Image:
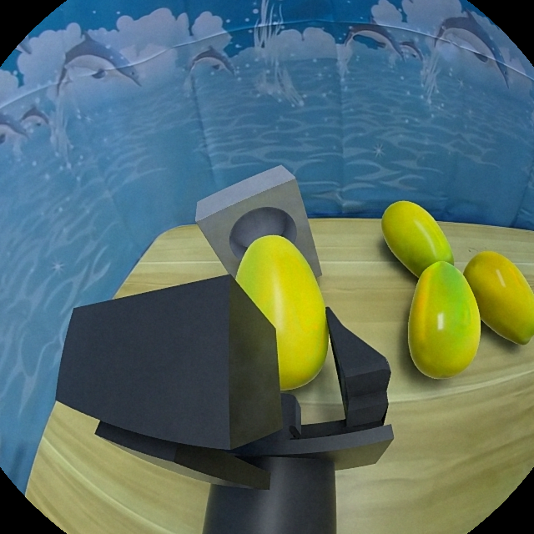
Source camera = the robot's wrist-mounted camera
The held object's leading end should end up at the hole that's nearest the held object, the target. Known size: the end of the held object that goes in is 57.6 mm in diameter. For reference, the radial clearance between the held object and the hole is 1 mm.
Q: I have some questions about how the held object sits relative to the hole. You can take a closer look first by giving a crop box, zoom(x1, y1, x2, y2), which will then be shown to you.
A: zoom(160, 130, 420, 390)
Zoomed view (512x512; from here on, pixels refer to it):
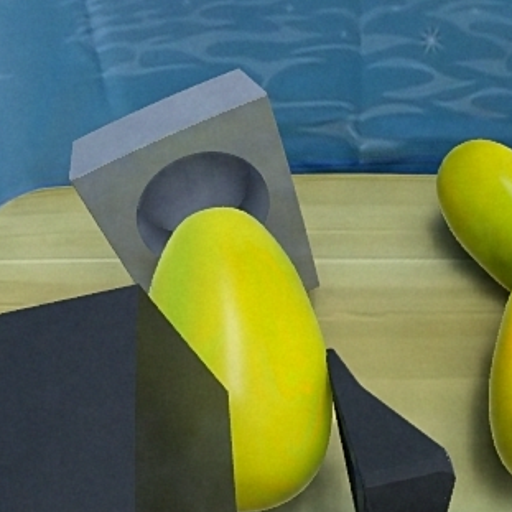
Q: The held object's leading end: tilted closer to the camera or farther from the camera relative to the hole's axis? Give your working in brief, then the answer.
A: If it were straight, the held object would be seen about 36° from end-on
It's seen about 57° from end-on
Its rear end leans 57 - 36 = 21° farther from the camera, so its leading end points closer to the camera
Answer: Closer
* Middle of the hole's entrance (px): (204, 213)
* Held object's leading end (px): (216, 224)
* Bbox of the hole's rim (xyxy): [136, 151, 269, 267]
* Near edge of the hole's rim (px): (181, 156)
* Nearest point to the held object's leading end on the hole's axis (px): (209, 226)
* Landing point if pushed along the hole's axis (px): (210, 212)
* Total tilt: 24 deg
